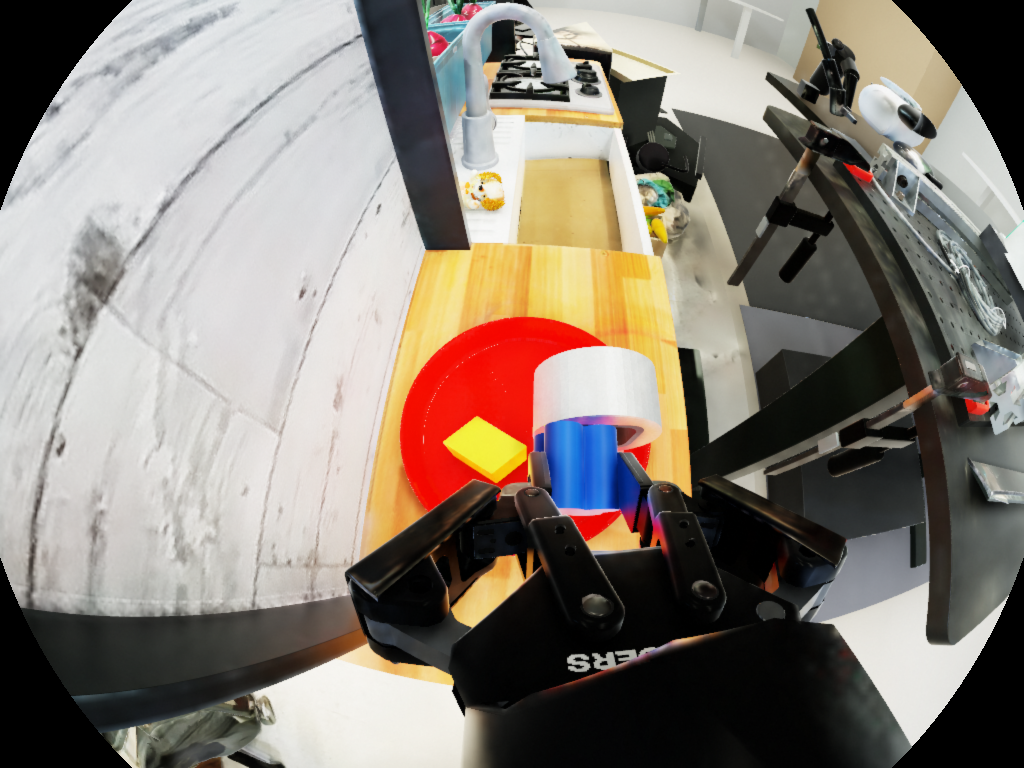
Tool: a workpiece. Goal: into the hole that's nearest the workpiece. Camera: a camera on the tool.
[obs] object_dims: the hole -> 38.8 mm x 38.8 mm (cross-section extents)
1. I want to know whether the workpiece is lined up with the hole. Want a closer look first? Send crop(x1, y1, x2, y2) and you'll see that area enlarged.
crop(430, 350, 700, 620)
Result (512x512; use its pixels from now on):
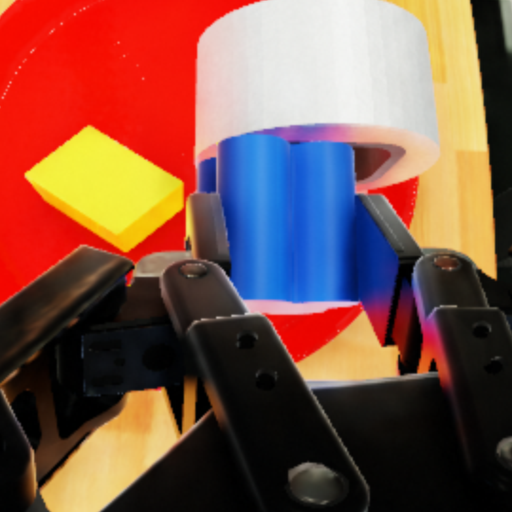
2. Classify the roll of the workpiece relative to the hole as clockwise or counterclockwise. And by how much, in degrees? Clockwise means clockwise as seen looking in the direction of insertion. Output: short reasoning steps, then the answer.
Across its leading end, its midline runs from (207, 152) to (334, 164)
Matched to the hole, that would run from (205, 157) to (339, 159)
So it's rolled about 13° clockwise
Final answer: 13° clockwise
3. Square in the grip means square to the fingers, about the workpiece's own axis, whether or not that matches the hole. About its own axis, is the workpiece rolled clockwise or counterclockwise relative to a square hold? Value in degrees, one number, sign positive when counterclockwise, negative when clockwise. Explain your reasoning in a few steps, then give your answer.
Across its leading end, its midline runs from (207, 152) to (334, 164)
Square in the fingers, that would run from (204, 157) to (339, 159)
So it's rolled about 13° clockwise
Final answer: -13
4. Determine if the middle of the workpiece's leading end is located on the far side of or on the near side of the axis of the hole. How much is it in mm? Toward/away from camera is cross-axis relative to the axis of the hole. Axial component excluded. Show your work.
Leading end at (273, 158), hole at (317, 166)
Gap along the axis ≈ 4.8 mm
Pushed straight in, it lands at (273, 141)
Its miss has a component of 26.7 px to the near side
Scale that way ≈ 1.05 px/mm
Offset = 26.7 / 1.05 = 25.4 mm
Final answer: 25.4 mm to the near side
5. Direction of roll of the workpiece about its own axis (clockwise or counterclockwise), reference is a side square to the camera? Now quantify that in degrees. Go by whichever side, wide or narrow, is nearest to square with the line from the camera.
22° clockwise
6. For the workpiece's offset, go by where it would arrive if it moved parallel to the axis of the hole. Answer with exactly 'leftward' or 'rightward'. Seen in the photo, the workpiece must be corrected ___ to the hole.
rightward
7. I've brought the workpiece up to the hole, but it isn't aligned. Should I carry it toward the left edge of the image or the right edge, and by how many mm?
The right edge, 12.3 mm
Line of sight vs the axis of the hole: 74°
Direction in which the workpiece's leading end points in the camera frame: [0.04, -0.91, 0.42]
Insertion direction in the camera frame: [0.04, -0.91, 0.41]
